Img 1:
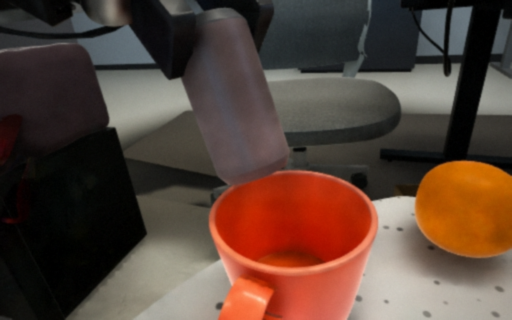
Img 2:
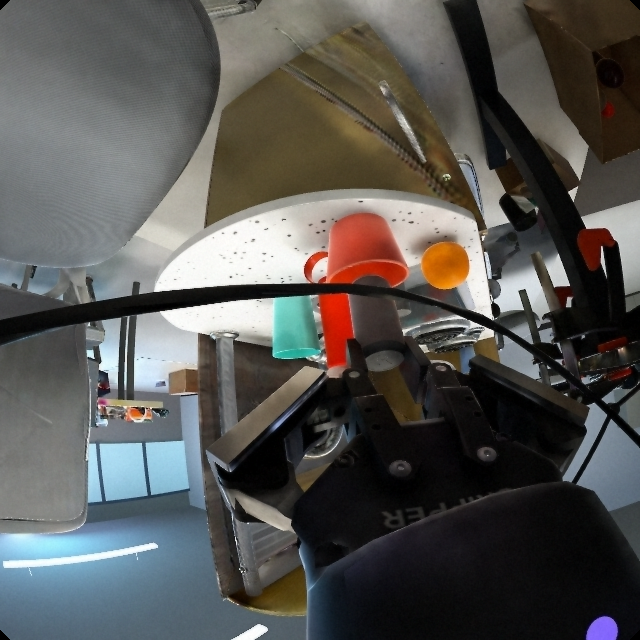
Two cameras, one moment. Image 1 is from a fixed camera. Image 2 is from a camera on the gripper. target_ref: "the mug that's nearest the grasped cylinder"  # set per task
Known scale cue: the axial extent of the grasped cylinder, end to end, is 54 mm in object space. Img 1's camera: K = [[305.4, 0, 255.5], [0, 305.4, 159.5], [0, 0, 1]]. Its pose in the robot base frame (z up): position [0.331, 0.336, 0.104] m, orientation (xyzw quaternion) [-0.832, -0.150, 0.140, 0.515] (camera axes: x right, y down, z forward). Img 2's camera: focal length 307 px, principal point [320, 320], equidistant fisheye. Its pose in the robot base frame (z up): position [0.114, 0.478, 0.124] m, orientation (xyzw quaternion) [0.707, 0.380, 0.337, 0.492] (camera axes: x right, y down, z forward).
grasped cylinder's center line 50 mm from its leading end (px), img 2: [381, 354]
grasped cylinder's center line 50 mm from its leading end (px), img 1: [208, 35]
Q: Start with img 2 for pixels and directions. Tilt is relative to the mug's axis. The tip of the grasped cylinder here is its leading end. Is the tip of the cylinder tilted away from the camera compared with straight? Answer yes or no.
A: yes
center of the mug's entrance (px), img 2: [368, 279]
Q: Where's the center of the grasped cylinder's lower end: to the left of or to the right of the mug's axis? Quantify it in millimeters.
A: left, 0.6 mm
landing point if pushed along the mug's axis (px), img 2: [365, 271]
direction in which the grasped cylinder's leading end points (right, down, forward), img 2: [-0.05, -0.79, 0.61]
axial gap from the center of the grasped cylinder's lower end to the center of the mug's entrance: 11.2 mm
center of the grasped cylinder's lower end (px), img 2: [368, 287]
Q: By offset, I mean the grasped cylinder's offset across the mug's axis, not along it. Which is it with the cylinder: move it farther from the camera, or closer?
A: Move it farther from the camera, 14.1 mm.
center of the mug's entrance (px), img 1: [291, 209]
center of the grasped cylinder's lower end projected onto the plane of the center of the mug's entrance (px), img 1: [259, 198]
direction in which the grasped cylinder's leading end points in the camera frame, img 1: [0.33, 0.93, 0.16]
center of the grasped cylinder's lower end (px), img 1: [257, 172]
